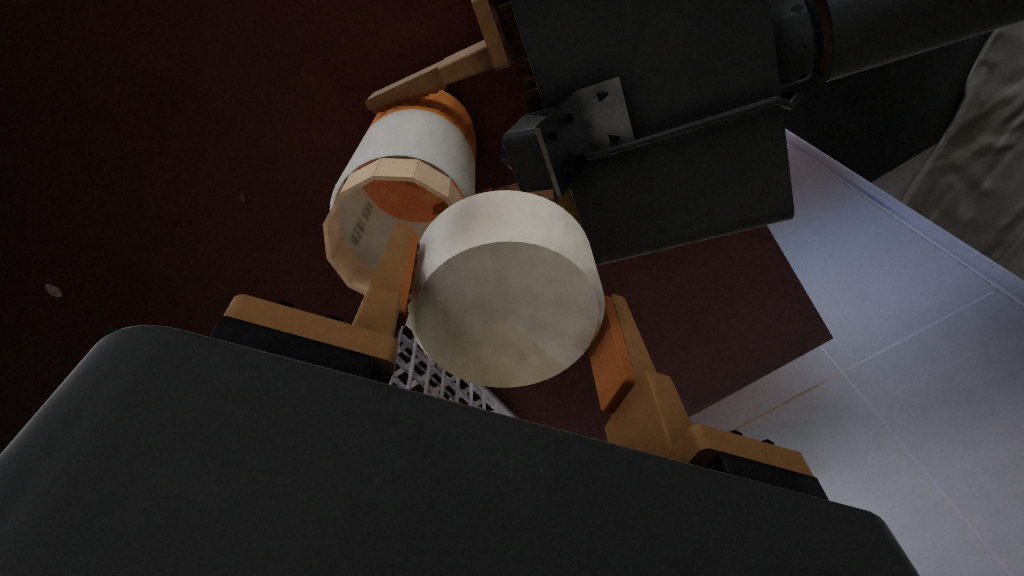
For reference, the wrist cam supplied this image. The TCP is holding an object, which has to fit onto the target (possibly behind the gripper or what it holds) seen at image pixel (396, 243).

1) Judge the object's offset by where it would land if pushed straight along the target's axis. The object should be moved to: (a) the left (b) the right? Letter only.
a

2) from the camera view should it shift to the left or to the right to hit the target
to the left

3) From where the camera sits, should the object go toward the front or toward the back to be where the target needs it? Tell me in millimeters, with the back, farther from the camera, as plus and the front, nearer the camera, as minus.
+9.3 mm

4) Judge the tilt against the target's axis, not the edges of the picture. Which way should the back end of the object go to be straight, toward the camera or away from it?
Toward the camera, by 5°.
